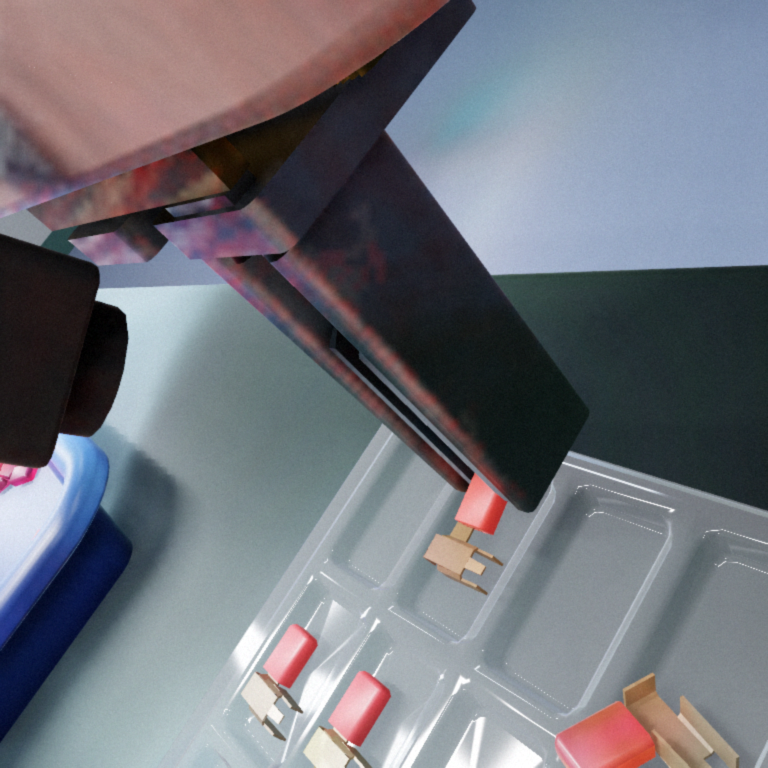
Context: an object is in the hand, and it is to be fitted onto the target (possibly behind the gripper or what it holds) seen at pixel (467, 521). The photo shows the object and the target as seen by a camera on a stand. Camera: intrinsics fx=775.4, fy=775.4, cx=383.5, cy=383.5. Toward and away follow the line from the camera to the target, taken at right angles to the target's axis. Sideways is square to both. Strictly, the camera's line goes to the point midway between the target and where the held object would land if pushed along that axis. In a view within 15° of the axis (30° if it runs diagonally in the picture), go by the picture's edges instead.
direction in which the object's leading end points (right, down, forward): [0.69, 0.45, 0.56]
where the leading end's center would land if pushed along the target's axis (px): [507, 517]
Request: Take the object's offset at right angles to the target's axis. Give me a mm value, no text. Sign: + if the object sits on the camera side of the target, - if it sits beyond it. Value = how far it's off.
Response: 7.5
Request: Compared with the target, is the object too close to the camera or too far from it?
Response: Too close
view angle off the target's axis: 46°
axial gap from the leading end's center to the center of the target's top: 5.1 mm
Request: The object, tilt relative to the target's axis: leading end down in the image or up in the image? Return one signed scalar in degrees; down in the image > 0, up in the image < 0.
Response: -7
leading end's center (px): [492, 504]
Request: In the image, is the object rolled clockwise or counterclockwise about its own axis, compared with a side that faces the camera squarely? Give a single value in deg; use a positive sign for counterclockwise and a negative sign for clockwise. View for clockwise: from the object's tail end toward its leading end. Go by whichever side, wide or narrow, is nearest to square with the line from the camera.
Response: 10
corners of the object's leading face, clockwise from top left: [489, 472], [520, 481], [496, 537], [466, 526]
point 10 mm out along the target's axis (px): [437, 497]
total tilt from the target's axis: 7°
